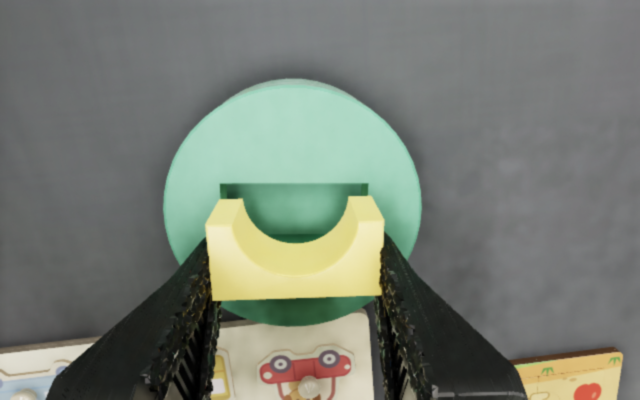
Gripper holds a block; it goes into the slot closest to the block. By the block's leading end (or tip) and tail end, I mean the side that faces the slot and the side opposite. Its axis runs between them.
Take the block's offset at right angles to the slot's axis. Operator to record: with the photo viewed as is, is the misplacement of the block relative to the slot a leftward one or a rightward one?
Rightward
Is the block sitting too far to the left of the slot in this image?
No
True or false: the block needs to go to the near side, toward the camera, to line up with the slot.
True
